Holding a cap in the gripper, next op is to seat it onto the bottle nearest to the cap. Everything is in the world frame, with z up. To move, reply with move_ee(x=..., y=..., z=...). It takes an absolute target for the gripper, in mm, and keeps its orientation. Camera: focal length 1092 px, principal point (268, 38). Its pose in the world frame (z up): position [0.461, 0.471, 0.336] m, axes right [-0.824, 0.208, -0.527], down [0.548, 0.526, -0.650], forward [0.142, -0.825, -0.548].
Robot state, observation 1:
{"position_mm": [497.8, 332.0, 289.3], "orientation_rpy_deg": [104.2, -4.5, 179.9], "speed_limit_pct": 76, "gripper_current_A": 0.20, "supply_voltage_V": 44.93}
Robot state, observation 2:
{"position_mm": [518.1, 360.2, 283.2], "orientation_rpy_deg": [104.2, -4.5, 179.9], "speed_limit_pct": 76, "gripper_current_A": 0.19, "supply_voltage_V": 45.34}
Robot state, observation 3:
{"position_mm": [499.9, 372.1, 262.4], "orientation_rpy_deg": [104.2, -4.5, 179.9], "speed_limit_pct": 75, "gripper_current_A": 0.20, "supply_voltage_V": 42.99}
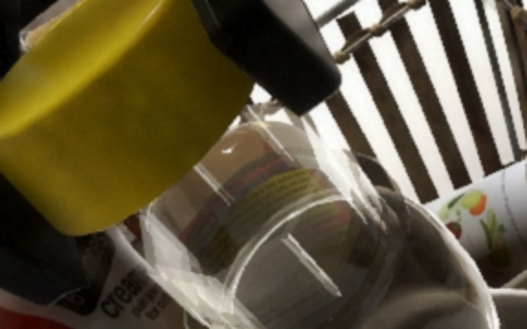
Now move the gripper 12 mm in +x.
move_ee(x=511.9, y=372.1, z=262.4)
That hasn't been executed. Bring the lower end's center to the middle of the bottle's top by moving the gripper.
move_ee(x=495.9, y=378.3, z=253.5)
